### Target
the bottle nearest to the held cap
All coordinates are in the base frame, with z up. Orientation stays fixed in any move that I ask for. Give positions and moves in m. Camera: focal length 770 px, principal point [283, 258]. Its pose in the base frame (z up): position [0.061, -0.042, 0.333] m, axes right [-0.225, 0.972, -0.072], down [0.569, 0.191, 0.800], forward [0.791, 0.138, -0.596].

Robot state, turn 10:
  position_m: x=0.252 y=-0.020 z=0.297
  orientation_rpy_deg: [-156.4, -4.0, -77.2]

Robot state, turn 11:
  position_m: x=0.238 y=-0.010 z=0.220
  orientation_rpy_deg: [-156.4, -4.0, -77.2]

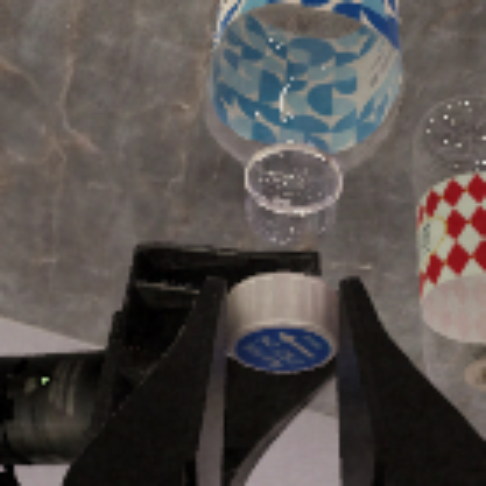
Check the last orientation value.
[-156.4, -4.0, -77.2]

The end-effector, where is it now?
x=0.238 y=-0.010 z=0.220

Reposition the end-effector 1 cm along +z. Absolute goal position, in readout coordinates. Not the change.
x=0.238 y=-0.010 z=0.230
